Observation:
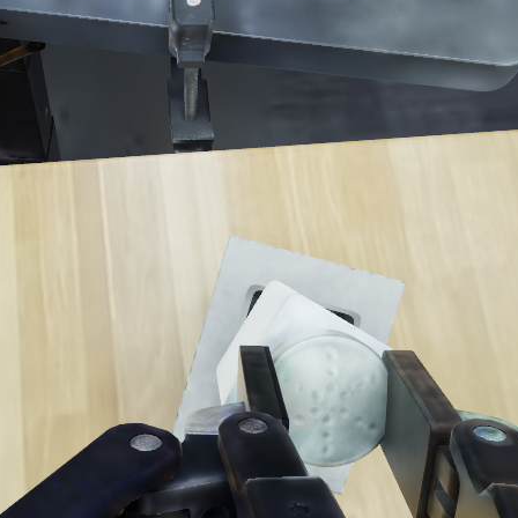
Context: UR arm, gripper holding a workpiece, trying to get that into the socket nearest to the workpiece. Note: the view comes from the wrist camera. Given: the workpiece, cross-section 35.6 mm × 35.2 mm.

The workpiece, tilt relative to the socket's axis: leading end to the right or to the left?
Left

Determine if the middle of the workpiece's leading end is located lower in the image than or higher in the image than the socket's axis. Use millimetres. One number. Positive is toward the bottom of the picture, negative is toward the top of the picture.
0.0

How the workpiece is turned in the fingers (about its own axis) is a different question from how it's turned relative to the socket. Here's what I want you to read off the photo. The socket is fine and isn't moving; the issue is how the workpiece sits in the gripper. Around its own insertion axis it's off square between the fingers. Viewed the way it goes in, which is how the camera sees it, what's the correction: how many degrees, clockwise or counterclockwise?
29 degrees counterclockwise

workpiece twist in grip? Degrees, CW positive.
+29°

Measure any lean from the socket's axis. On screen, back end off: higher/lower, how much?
Lower, 8°

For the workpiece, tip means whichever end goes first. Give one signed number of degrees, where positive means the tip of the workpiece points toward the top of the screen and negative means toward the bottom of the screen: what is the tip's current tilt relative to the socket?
8

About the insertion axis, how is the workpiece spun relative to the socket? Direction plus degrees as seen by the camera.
CW 15°

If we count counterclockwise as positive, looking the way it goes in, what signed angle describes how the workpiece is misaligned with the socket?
-15°
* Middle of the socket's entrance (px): x=289, y=353
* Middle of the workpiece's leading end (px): x=290, y=353
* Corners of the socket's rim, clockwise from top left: x=249, y=282, x=363, y=314, x=330, y=426, x=217, y=390
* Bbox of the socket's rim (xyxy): [217, 282, 363, 426]
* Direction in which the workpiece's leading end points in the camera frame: [0.04, -0.11, 0.99]
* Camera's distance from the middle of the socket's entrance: 24.0 cm

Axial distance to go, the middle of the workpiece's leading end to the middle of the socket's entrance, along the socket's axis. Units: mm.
Hard to tell from nearly end-on: about 7 to 32 mm. A look from the side would settle it.
